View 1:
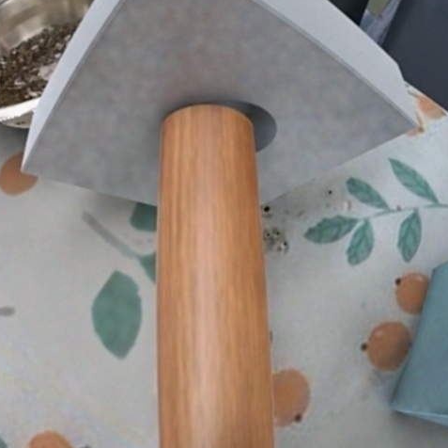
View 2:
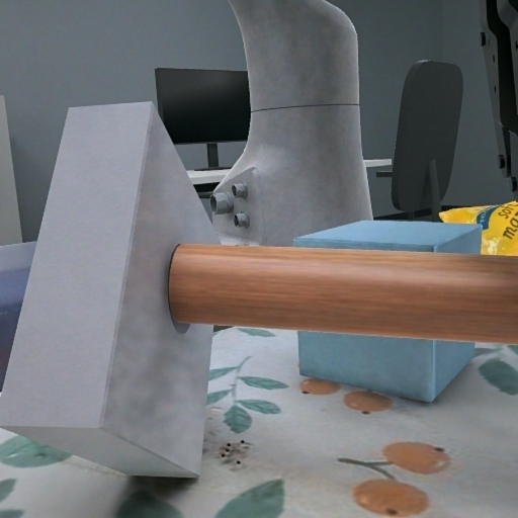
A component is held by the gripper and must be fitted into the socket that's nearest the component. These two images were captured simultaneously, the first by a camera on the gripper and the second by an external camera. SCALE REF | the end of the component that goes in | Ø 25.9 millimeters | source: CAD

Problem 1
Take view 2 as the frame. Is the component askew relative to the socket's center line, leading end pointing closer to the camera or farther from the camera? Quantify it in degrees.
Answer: closer, 0.4°

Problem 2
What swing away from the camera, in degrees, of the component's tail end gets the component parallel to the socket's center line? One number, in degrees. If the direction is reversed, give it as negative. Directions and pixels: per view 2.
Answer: -0.4

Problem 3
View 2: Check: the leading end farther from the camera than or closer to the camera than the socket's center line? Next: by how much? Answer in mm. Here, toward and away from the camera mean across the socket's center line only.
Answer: closer, 5.4 mm

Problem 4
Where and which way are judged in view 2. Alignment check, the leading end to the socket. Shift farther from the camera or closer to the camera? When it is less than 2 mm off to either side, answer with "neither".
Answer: farther
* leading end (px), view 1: (207, 129)
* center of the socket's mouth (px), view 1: (224, 132)
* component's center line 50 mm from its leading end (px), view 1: (211, 313)
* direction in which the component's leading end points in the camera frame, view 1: [-0.04, -0.97, 0.26]
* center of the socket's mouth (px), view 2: (182, 288)
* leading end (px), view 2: (180, 282)
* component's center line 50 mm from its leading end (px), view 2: (336, 291)
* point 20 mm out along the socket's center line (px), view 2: (241, 287)
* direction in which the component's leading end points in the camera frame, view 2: [-0.98, -0.05, 0.17]
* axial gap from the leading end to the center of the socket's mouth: 1.1 mm
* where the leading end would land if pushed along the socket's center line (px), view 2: (177, 282)
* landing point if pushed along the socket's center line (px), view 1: (207, 126)
